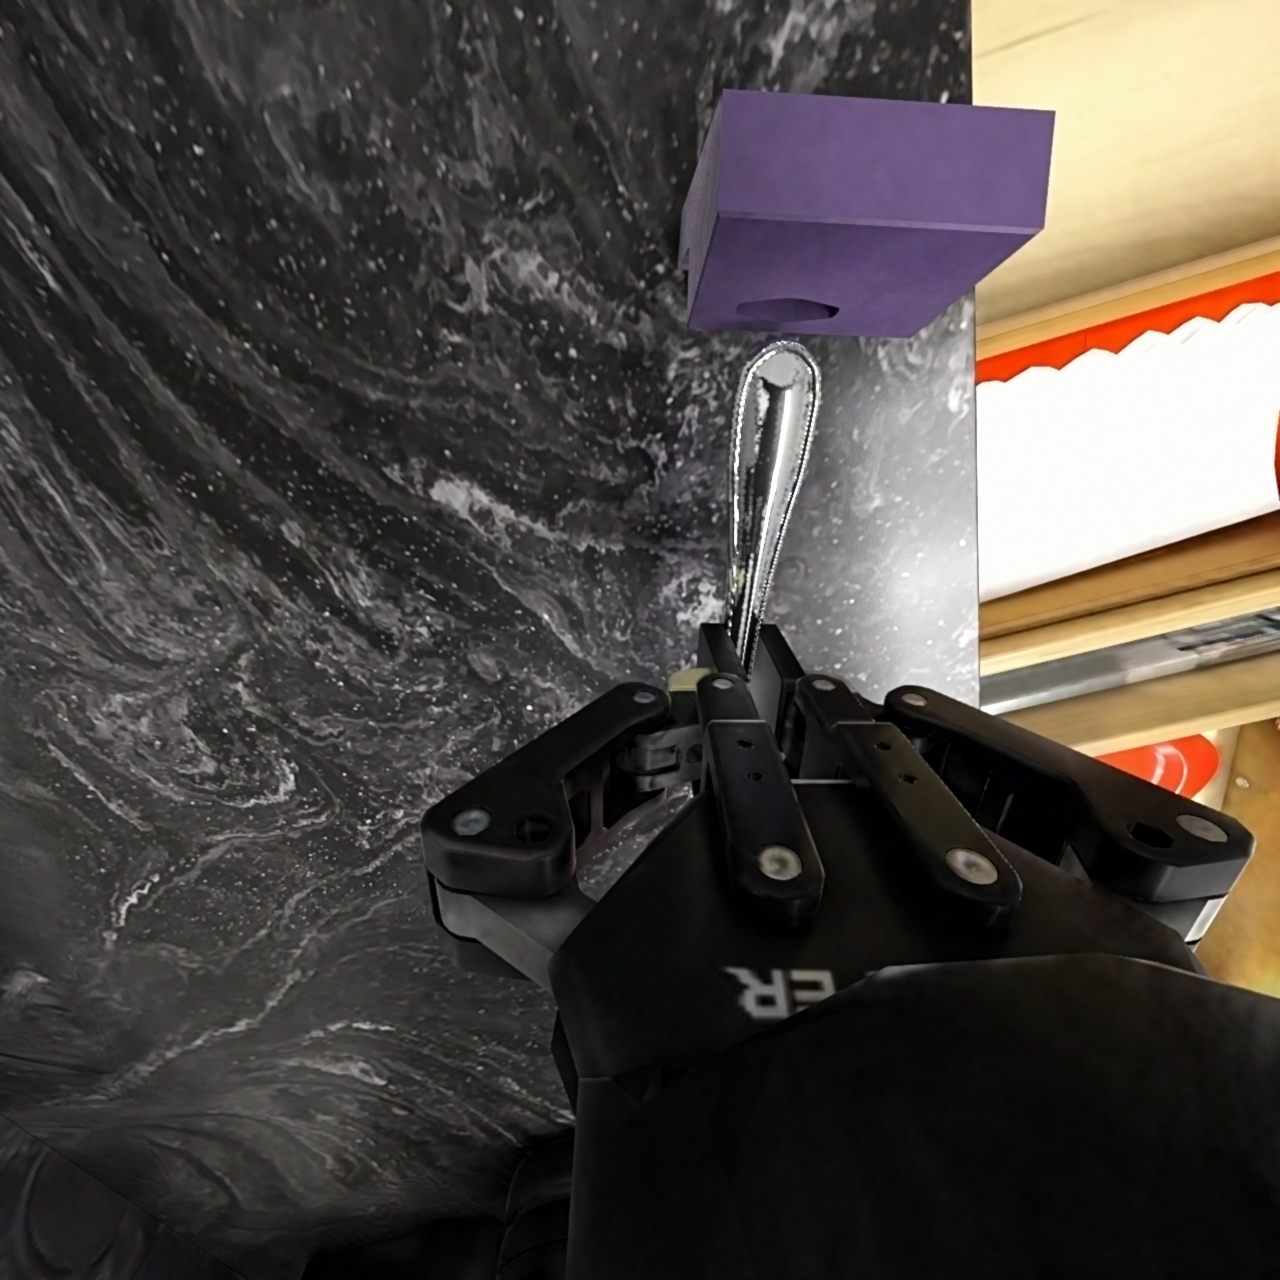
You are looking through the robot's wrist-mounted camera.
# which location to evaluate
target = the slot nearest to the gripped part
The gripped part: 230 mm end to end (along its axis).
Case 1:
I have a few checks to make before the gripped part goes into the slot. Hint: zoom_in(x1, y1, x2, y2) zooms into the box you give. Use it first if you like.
zoom_in(560, 200, 1040, 680)
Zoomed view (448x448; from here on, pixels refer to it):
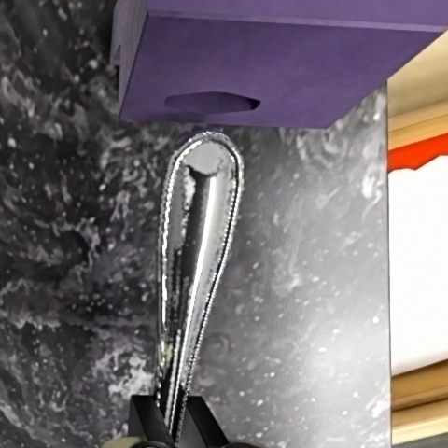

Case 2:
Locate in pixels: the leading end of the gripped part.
(209, 128)

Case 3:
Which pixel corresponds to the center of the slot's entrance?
(211, 103)

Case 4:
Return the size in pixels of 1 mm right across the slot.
4.4

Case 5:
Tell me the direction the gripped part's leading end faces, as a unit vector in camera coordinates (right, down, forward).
[0.02, -0.84, -0.54]

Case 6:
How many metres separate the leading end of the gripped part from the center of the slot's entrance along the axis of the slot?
0.006 m

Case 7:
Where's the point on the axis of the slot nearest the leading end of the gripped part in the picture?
(210, 129)

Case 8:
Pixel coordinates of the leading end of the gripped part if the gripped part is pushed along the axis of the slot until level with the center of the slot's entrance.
(211, 102)

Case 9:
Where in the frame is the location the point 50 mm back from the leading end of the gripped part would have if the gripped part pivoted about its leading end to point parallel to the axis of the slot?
(198, 344)

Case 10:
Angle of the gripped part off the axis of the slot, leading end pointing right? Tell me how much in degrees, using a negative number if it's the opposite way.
5

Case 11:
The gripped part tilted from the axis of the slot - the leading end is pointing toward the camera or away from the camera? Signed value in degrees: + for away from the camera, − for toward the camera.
-26
